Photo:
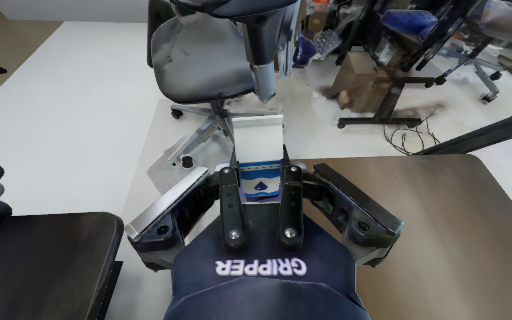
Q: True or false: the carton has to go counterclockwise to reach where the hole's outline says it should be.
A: True.
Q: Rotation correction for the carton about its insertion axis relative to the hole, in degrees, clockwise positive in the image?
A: -8
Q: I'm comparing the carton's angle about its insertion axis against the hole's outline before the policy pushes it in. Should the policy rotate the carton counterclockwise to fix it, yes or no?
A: Yes.
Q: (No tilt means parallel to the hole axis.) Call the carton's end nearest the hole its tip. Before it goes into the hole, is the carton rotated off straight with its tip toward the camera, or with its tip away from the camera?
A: It's rotated with its tip toward the camera.
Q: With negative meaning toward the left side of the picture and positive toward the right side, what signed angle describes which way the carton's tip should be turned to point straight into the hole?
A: -4°
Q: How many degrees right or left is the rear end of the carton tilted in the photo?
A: 4° left.
